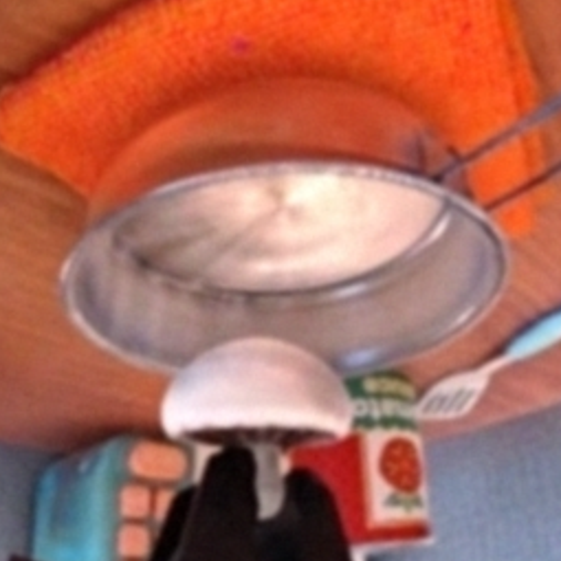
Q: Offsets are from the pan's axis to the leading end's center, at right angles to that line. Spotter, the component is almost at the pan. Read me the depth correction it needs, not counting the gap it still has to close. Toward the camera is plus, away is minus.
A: +16 mm

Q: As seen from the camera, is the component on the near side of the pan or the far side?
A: far

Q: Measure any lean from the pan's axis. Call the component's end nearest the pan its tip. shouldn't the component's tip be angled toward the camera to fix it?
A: no

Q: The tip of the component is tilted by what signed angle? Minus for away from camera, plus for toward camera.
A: +7°

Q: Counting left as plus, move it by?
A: -6 mm

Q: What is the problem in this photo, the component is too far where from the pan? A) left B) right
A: A

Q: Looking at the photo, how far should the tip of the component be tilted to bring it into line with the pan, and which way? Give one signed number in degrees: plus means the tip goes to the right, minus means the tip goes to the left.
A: -3°

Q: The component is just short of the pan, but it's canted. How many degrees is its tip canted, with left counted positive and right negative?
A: -3°
